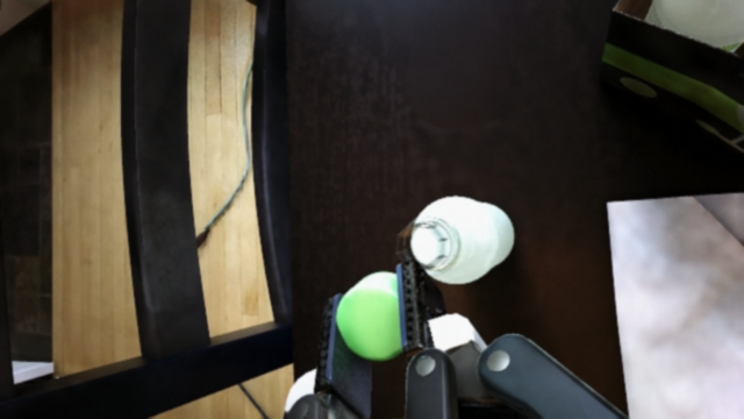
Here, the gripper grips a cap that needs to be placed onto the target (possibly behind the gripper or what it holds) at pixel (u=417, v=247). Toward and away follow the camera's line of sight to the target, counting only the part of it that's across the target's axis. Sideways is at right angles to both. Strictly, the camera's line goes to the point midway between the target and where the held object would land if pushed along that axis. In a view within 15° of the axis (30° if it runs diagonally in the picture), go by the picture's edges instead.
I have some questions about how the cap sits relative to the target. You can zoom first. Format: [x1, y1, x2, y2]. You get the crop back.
[300, 149, 570, 419]
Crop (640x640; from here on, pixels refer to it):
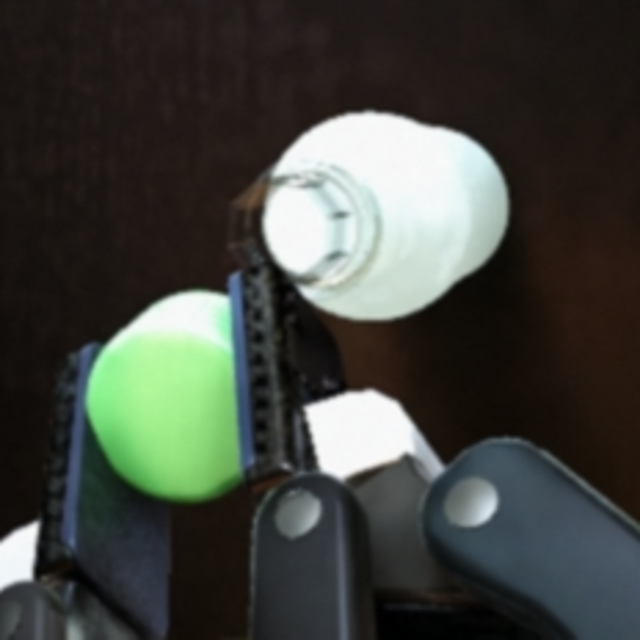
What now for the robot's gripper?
Swing the cap's back end 8° toward the top of the picture and 4° to the far side, pivoting on its leading end. Move the cap 17.4 mm toward the top of the picture and 8.5 mm to the near side. Then slide it straight on.
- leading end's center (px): [206, 374]
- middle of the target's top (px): [279, 232]
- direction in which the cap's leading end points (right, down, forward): [0.29, -0.09, 0.95]
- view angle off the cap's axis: 23°
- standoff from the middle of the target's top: 30.0 mm
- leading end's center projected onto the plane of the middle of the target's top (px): [268, 342]
